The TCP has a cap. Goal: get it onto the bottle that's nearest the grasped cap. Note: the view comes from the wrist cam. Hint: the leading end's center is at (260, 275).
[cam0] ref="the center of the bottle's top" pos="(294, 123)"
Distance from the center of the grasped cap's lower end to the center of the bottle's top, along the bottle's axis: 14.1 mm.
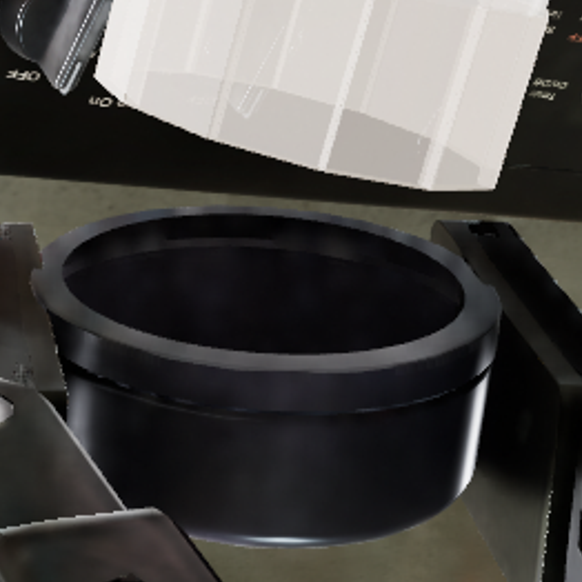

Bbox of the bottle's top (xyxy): [97, 66, 498, 191]
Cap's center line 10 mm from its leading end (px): (254, 378)
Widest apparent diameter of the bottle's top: 414 px
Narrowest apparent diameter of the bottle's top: 69 px
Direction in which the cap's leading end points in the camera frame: [0.00, -0.95, -0.32]
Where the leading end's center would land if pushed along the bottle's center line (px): (303, 125)
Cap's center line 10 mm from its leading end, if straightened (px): (231, 377)
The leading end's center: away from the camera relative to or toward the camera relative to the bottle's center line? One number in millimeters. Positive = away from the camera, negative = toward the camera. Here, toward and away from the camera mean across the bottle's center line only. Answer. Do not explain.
+0.5
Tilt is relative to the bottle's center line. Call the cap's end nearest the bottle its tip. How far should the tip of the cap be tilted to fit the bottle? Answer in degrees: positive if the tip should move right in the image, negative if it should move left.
+11°
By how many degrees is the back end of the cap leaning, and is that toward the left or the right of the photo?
11°, toward the right.
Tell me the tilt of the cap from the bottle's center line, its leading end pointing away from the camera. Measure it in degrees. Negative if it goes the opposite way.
-6
